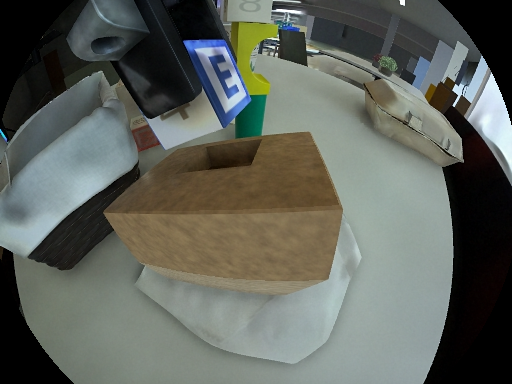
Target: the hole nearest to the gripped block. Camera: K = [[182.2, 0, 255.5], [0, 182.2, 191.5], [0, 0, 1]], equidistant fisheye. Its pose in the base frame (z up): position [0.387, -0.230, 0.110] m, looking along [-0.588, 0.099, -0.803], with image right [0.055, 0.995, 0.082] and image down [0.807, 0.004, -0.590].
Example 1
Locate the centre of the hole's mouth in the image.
(222, 153)

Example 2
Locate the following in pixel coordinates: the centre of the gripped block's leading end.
(209, 122)

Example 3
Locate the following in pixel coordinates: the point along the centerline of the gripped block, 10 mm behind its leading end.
(198, 101)

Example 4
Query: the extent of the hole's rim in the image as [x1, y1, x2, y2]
[175, 139, 262, 173]

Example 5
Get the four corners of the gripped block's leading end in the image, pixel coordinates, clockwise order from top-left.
(164, 151), (199, 120), (252, 100), (226, 128)

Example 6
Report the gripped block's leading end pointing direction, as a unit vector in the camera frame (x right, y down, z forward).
[0.36, 0.72, 0.60]

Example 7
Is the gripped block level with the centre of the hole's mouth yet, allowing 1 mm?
No

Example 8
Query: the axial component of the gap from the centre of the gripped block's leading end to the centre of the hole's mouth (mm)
14.8

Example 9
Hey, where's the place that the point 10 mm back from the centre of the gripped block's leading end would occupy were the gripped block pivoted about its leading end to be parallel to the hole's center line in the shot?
(203, 99)

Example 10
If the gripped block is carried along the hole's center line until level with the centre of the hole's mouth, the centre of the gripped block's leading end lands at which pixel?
(217, 156)

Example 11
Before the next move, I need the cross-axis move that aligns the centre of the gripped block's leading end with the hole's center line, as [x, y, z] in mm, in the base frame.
[-1.6, 1.9, -0.2]

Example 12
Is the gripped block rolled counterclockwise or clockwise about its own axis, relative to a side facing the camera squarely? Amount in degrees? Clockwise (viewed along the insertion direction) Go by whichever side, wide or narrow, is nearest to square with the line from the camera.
35° clockwise

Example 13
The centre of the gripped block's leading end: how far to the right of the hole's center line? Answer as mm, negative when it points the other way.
-2.2

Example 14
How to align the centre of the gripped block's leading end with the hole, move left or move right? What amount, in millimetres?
2.2 mm right

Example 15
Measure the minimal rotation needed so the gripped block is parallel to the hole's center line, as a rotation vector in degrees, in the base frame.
[-11, -6, -6]

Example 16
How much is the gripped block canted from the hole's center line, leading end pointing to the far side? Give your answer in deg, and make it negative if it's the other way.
4

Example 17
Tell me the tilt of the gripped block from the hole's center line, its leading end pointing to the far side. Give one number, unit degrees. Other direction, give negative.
4

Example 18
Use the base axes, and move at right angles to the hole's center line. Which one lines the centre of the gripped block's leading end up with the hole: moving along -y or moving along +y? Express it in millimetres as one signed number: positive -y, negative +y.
-1.9

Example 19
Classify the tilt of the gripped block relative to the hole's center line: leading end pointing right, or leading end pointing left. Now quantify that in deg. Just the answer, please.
13° right

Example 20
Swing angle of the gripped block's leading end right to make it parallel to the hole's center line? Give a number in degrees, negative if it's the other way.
-13

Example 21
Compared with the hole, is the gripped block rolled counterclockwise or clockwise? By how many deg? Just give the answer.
8° clockwise

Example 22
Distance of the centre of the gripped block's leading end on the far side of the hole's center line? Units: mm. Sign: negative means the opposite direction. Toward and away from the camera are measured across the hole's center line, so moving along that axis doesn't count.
-1.2

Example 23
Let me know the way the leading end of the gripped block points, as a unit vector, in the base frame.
[0.25, 0.42, -0.87]

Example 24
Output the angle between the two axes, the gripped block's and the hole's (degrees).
14
